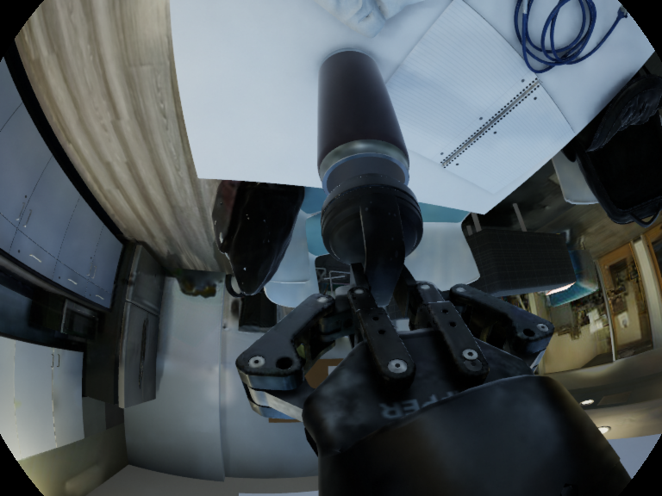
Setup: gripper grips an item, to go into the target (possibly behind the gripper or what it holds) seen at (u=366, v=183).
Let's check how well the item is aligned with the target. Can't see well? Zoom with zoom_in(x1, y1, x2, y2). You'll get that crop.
zoom_in(250, 110, 480, 340)
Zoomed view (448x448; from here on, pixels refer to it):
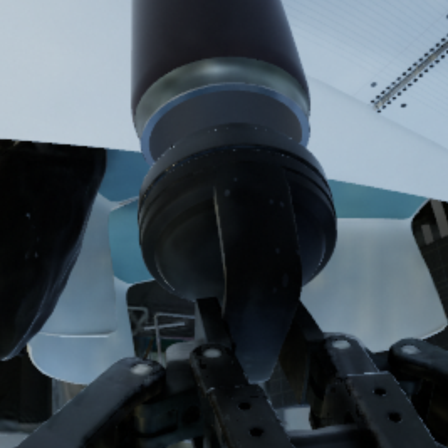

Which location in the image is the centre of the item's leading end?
[232, 191]

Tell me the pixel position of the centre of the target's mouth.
[226, 143]

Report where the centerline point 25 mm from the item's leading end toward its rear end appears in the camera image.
[238, 236]

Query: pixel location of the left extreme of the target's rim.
[149, 153]

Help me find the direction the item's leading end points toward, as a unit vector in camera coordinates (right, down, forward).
[0.01, -0.78, 0.62]

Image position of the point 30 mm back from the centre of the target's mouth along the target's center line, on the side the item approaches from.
[233, 199]

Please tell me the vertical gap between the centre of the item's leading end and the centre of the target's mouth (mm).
29.6

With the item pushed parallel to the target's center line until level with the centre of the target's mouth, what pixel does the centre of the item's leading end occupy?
[225, 135]

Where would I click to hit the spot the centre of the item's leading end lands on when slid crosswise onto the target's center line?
[233, 198]

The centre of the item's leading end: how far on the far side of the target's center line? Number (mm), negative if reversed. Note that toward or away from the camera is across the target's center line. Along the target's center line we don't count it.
-5.5

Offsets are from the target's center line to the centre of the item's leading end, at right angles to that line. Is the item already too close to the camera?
Yes

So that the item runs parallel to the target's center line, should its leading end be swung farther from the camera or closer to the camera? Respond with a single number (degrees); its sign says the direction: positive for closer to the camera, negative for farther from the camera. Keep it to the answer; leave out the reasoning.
14.3

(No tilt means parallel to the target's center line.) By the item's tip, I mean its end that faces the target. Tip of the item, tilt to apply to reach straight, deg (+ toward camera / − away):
14.3°
